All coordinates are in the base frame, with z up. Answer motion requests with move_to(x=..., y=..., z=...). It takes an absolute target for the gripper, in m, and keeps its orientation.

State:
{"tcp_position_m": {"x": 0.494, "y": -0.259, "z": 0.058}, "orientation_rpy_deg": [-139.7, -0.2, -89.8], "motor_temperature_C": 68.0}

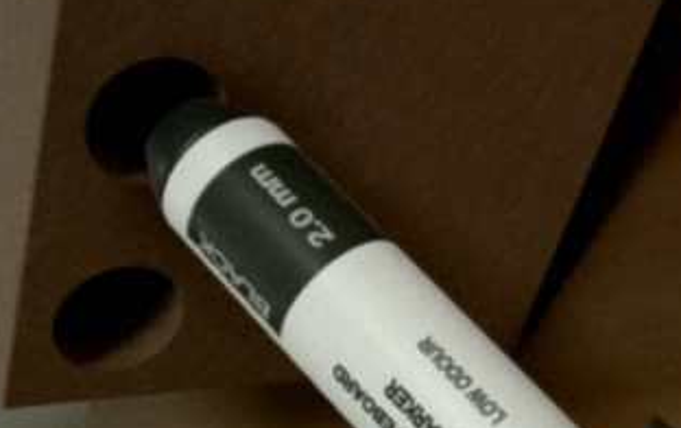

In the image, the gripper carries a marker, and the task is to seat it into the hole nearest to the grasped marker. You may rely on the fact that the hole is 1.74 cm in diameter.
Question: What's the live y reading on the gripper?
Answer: -0.259 m
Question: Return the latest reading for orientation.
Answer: [-139.7, -0.2, -89.8]
